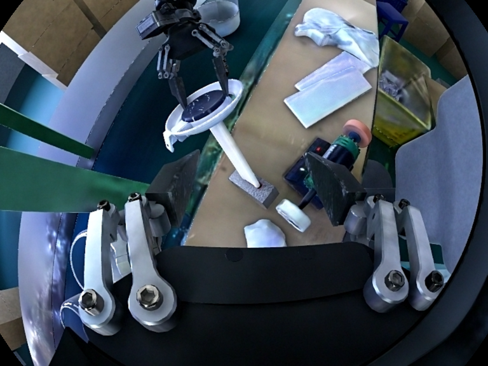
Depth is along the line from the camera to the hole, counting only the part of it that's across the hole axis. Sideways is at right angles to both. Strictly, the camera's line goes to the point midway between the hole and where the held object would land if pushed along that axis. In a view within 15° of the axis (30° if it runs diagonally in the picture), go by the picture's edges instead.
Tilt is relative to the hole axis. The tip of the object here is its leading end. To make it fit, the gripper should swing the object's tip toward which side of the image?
Right

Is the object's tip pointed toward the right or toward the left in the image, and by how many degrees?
Toward the left, 5°

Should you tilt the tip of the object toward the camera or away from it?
away

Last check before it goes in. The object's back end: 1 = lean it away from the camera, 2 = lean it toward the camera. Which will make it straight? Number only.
2

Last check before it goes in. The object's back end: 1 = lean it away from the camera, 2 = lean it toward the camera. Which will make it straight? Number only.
2
